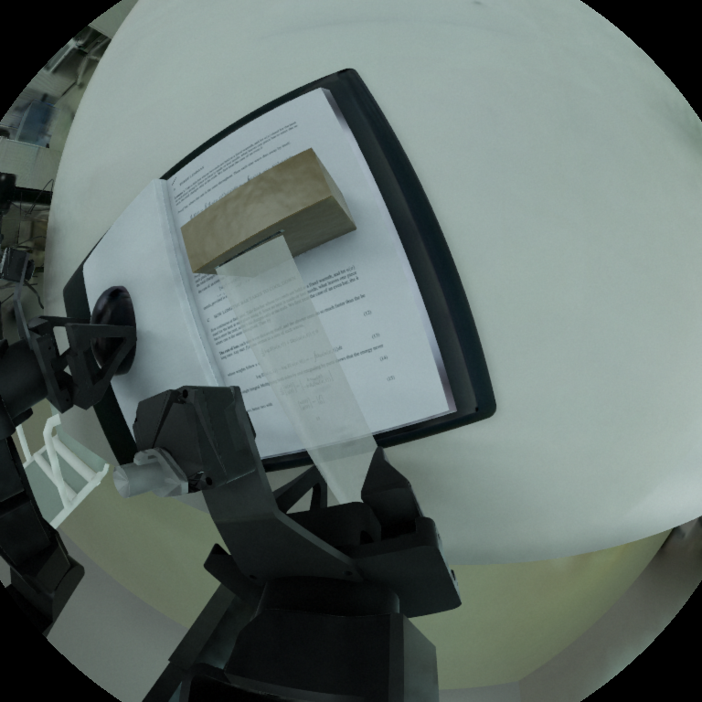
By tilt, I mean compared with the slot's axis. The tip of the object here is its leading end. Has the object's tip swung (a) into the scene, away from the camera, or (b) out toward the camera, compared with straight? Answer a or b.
b
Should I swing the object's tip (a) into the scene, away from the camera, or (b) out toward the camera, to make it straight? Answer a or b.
a
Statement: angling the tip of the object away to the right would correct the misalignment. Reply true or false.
true
